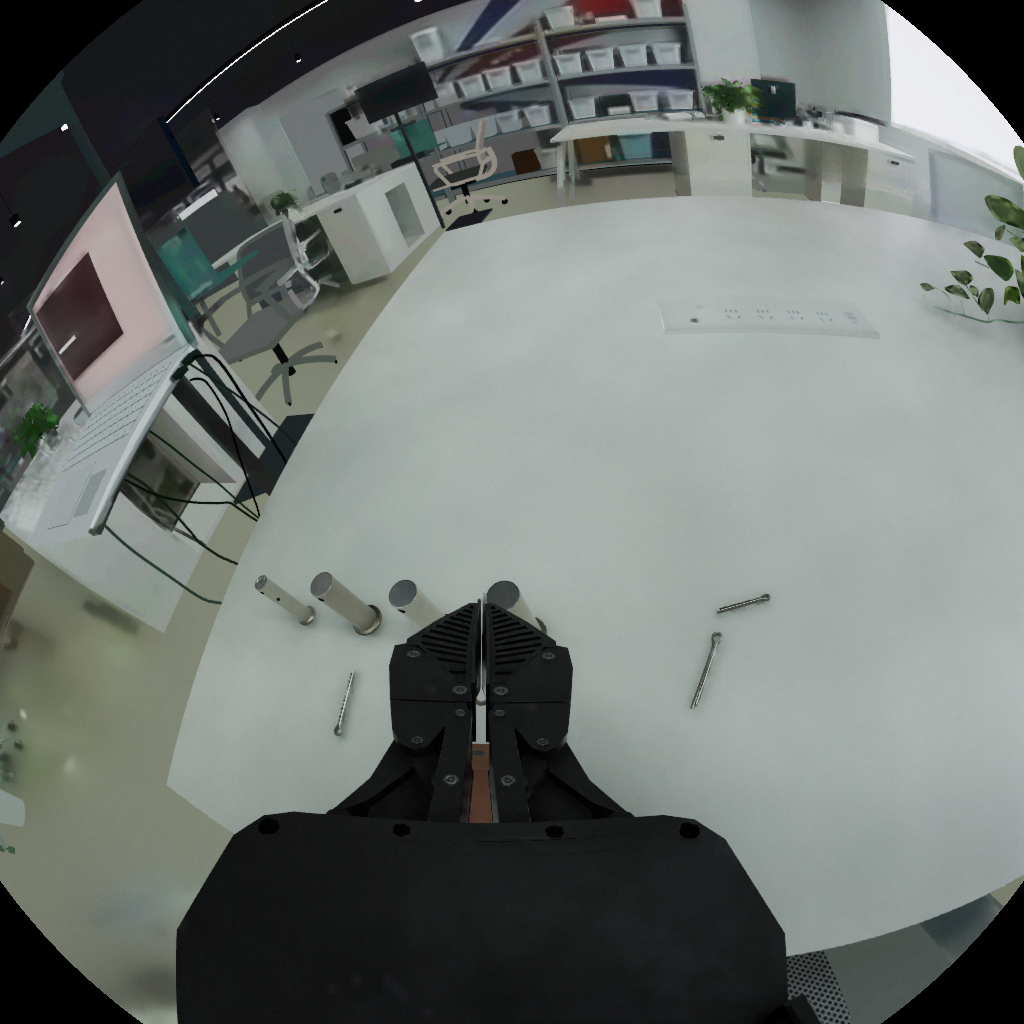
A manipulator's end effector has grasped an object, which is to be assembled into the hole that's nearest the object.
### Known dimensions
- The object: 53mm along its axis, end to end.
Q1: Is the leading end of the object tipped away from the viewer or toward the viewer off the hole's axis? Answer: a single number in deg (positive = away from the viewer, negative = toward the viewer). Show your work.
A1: If it were straight, the object would be seen about 72° from end-on
It's seen about 75° from end-on
Its rear end leans 75 - 72 = 3° away from the viewer, so its leading end points toward the viewer
So: -3
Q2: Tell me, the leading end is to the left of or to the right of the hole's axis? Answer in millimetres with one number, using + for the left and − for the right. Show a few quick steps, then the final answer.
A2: Leading end at (481, 705), hole at (475, 752)
Gap along the axis ≈ 24.8 mm
Pushed straight in, it lands at (481, 753)
Its miss has a component of 6.0 px to the right
Scale that way ≈ 2.11 px/mm
Offset = 6.0 / 2.11 = 2.8 mm
So: -2.8
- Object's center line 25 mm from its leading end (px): (481, 653)
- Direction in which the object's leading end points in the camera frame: [-0.01, 0.98, -0.18]
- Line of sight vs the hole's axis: 66°
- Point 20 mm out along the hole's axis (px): (475, 714)
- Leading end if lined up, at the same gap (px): (475, 705)
